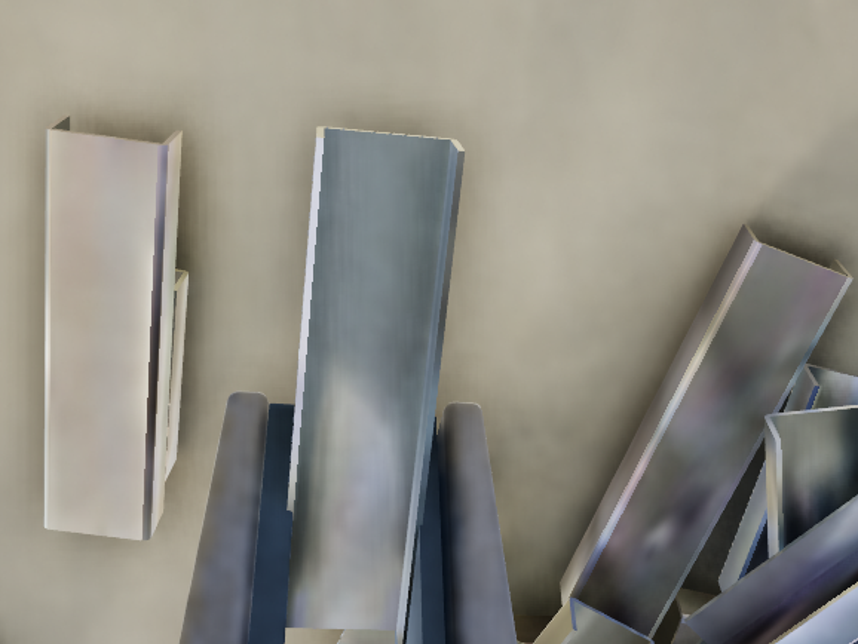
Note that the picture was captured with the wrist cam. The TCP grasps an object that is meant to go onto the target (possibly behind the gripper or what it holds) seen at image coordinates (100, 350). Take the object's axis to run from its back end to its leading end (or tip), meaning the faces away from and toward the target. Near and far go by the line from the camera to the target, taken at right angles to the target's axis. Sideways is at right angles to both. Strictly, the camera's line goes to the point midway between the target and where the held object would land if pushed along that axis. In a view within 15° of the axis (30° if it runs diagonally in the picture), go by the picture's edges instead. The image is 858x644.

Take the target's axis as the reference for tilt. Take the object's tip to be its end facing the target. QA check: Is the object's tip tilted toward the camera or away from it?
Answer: The tip is tilted 8° away from the camera.
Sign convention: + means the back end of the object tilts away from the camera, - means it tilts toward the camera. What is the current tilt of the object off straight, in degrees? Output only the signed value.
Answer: -8
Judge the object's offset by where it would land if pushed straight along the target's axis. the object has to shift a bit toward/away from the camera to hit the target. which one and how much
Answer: away, 17 mm
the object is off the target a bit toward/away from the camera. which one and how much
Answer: toward, 17 mm
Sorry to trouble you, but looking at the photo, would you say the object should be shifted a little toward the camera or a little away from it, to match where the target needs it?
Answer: away
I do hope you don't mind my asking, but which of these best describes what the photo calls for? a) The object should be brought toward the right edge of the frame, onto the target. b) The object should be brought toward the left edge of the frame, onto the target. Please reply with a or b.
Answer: b
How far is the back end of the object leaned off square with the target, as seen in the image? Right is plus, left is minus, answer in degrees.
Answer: 5°
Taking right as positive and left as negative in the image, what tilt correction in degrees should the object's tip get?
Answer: 5°
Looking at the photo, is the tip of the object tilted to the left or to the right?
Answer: To the left.
